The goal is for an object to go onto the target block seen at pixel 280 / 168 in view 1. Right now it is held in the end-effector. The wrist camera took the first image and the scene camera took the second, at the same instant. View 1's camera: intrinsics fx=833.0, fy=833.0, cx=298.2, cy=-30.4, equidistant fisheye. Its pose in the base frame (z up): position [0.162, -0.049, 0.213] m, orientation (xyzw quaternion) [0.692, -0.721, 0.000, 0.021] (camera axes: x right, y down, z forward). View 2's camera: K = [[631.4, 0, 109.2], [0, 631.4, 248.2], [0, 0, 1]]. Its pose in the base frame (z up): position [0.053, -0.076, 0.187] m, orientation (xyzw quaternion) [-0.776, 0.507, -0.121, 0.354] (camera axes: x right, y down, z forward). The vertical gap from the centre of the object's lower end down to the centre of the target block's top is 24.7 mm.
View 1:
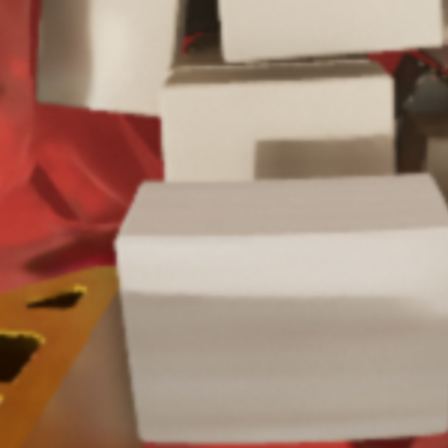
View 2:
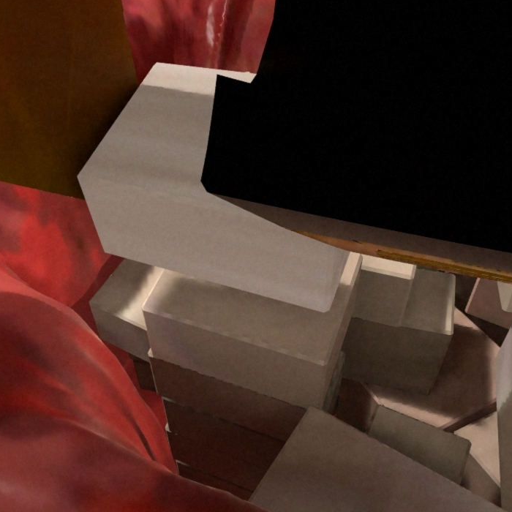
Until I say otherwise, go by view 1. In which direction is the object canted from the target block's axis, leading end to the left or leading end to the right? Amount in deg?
Right, 1 degree
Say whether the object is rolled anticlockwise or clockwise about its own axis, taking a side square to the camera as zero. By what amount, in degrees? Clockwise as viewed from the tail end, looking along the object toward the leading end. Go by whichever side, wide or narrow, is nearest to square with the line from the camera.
Anticlockwise, 1 degree
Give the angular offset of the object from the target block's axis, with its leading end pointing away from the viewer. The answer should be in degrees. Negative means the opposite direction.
-4
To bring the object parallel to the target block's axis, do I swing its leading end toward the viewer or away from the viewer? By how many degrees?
Away, 4 degrees
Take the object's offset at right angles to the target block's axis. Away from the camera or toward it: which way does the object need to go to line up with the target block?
toward
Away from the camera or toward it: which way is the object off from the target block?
away
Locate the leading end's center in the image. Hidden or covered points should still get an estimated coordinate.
(289, 276)
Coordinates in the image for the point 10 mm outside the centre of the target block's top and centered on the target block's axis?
(280, 187)
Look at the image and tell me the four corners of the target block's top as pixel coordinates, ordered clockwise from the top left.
(157, 85), (395, 74), (398, 245), (169, 255)
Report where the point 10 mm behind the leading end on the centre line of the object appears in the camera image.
(290, 315)
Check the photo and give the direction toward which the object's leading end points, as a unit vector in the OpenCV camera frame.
[-0.02, -0.10, 0.99]
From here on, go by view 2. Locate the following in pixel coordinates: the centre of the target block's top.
(251, 280)
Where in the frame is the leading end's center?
(238, 216)
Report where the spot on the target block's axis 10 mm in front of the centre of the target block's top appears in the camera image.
(251, 245)
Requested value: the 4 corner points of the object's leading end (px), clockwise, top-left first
(170, 141), (377, 177), (328, 316), (102, 253)
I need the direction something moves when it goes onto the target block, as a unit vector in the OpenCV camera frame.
[0.17, 0.67, 0.72]
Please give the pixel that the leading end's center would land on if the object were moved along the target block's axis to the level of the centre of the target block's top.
(241, 310)
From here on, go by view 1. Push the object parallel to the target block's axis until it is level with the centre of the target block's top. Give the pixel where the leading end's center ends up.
(286, 215)
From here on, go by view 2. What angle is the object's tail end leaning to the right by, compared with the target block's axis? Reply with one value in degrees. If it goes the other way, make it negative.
-2
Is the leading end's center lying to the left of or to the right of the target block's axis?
Left
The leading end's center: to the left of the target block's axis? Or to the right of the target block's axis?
Left
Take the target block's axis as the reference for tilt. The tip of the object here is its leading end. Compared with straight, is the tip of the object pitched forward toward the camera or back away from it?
The tip is pitched back away from the camera.
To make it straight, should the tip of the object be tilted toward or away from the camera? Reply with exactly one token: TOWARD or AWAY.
TOWARD
